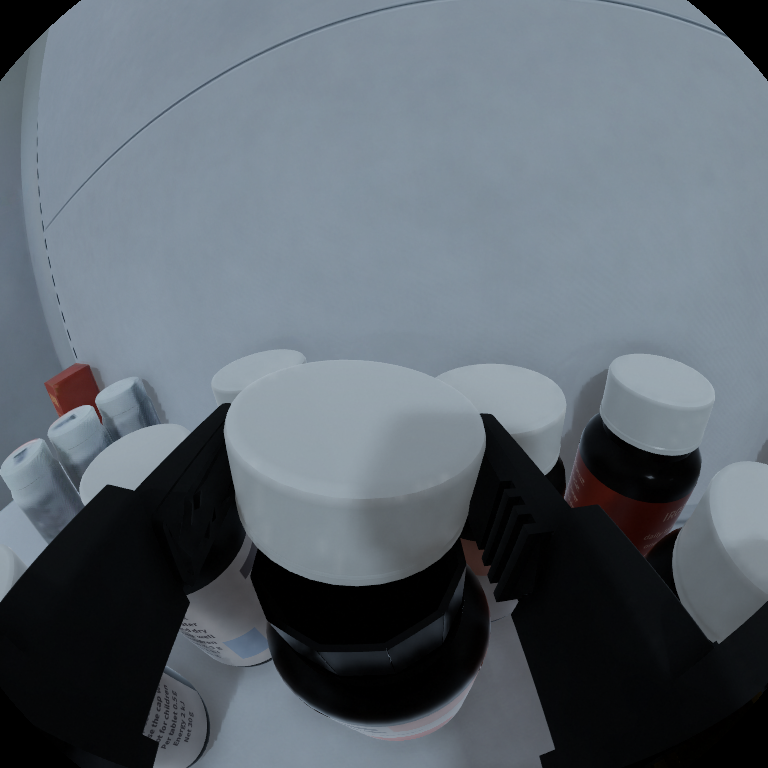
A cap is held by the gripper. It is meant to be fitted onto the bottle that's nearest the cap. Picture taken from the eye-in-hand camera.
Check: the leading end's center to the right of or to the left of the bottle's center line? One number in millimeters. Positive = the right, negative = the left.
3.2
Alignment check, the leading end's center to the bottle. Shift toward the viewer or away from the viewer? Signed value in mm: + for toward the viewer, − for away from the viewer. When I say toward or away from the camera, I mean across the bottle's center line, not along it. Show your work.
Leading end at [352, 486], bottle at [354, 554]
Gap along the axis ≈ 6.0 mm
Pushed straight on, it lands at [357, 505]
Its miss has a component of 45.9 px away from the viewer
Scale that way ≈ 3.63 px/mm
Offset = 45.9 / 3.63 = 12.6 mm
Final answer: 12.6
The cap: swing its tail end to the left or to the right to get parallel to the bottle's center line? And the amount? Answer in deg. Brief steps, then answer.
Leading end at [352, 486]
10 mm back along its center line: [354, 447]
If it were straight, that would be at [344, 448]
The difference has a component of 10.0 px to the right
At about 5.23 px/mm, that's 10.0 / 5.23 = 1.9 mm
Its tail end leans asin(1.9 / 10) = 11° that way, so its leading end points to the left
Final answer: 11° left
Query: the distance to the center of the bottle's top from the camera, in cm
6.7 cm
